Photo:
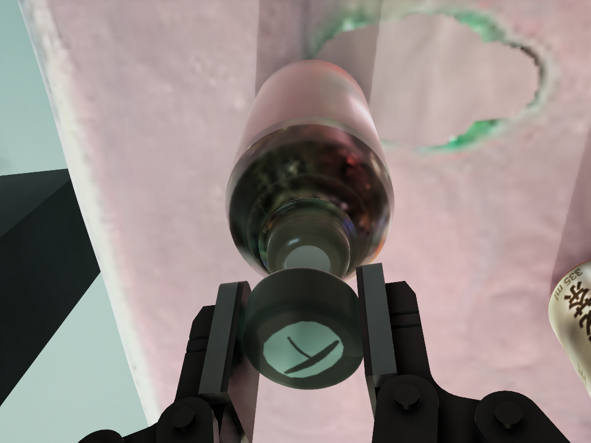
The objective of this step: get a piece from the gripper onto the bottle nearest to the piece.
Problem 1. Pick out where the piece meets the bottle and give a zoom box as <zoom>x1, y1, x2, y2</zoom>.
<zoom>190, 150, 440, 400</zoom>
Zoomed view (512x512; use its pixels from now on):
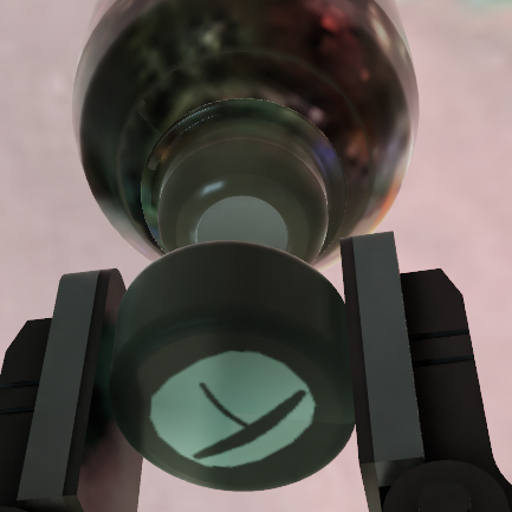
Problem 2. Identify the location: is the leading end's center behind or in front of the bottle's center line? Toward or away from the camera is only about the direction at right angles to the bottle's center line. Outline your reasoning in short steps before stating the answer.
Leading end at (235, 326), bottle at (241, 236)
Gap along the axis ≈ 32.8 mm
Pushed straight on, it lands at (244, 215)
Its miss has a component of 21.7 px toward the viewer
Scale that way ≈ 6.07 px/mm
Offset = 21.7 / 6.07 = 3.6 mm
=> In front
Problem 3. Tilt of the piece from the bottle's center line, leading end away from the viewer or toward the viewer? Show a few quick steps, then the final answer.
Leading end at (235, 326)
10 mm back along its center line: (232, 381)
If it were straight, that would be at (232, 369)
The difference has a component of 12.3 px away from the viewer
At about 7.27 px/mm, that's 12.3 / 7.27 = 1.7 mm
Its back end leans asin(1.7 / 10) = 10° that way, so its leading end points toward the viewer
=> Toward
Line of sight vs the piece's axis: 40 degrees
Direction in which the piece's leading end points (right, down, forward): [0.05, -0.53, 0.85]
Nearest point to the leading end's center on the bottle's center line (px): (232, 351)
